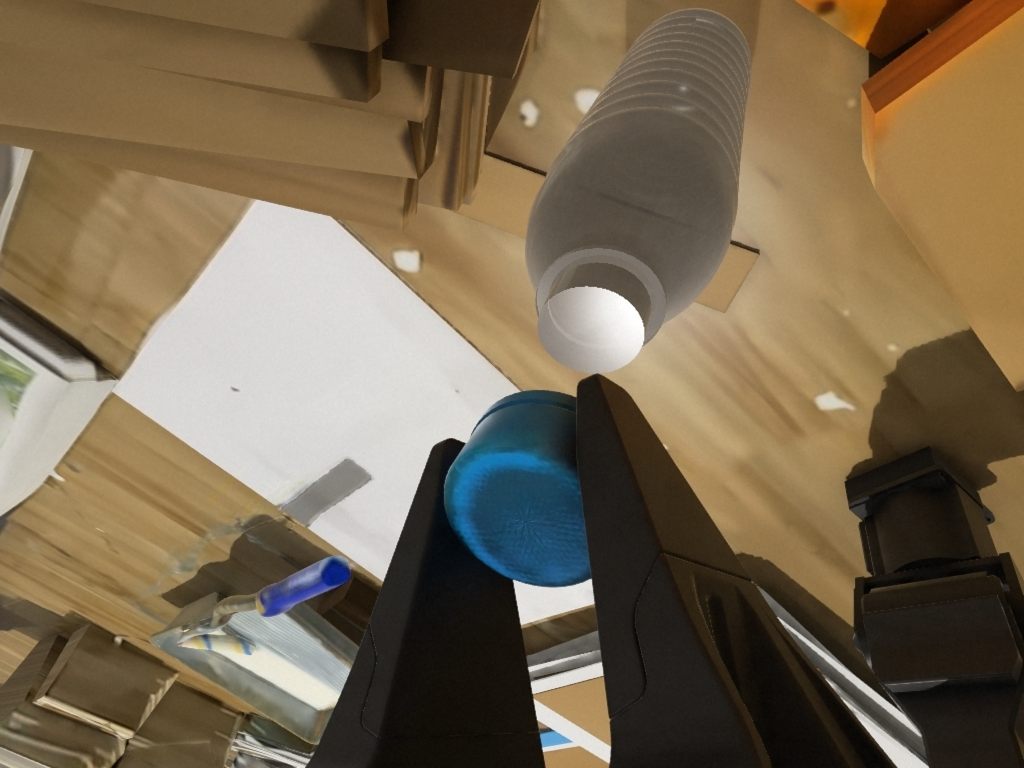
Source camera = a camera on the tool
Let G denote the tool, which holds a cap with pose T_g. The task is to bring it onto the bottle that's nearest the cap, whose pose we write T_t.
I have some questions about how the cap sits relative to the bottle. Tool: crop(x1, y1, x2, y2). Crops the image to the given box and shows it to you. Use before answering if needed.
crop(300, 160, 750, 610)
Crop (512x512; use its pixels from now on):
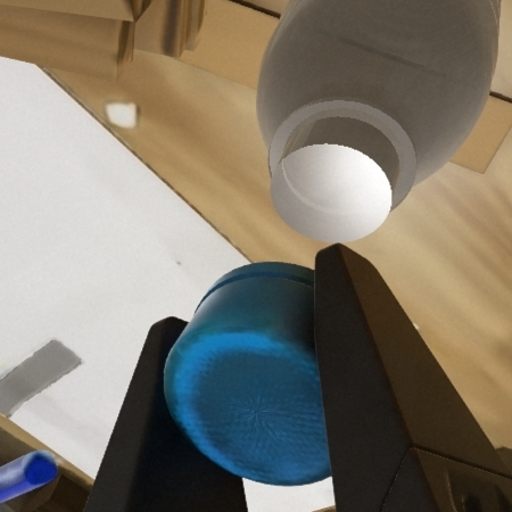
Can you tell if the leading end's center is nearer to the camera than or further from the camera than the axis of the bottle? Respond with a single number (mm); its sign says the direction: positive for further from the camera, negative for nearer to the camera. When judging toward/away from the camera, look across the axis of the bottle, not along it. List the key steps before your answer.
Leading end at x=288, y=346, bottle at x=329, y=196
Gap along the axis ≈ 47.5 mm
Pushed straight on, it lands at x=332, y=179
Its miss has a component of 17.2 px nearer to the camera
Scale that way ≈ 3.82 px/mm
Offset = 17.2 / 3.82 = 4.5 mm
=> -4.5
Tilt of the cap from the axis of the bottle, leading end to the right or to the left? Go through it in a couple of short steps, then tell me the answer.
Leading end at x=288, y=346
10 mm back along its center line: x=270, y=385
If it were straight, that would be at x=276, y=394
The difference has a component of 7.9 px to the left
At about 6.59 px/mm, that's 7.9 / 6.59 = 1.2 mm
Its back end leans asin(1.2 / 10) = 7° that way, so its leading end points to the right
=> Right
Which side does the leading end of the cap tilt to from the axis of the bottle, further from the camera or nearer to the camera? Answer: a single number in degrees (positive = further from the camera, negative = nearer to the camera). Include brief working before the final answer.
Leading end at x=288, y=346
10 mm back along its center line: x=270, y=385
If it were straight, that would be at x=276, y=394
The difference has a component of 6.3 px nearer to the camera
At about 4.02 px/mm, that's 6.3 / 4.02 = 1.6 mm
Its back end leans asin(1.6 / 10) = 9° that way, so its leading end points further from the camera
=> +9
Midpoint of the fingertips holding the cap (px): x=252, y=297
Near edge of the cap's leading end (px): x=311, y=267
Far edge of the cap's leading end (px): x=269, y=414
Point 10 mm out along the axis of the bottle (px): x=322, y=225
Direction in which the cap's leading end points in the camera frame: [0.33, -0.49, 0.81]
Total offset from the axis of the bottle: 4.5 mm
